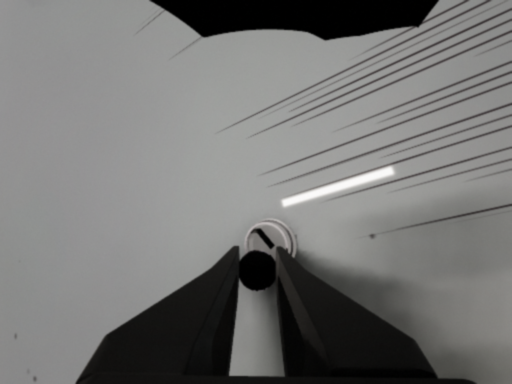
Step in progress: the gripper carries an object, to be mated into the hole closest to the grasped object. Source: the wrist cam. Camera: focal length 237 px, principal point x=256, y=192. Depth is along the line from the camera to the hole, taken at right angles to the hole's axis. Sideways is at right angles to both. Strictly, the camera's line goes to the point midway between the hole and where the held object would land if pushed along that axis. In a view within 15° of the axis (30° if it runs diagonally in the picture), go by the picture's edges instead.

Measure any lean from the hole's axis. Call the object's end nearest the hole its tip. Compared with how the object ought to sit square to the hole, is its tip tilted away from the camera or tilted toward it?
Away from the camera
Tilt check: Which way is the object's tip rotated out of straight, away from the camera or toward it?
The tip is rotated 24.6° away from the camera.
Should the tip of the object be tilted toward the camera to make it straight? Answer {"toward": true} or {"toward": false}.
{"toward": true}
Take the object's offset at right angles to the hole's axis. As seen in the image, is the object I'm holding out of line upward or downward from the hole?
downward
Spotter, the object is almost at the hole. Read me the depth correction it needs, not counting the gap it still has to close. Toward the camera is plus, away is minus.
+6.4 mm
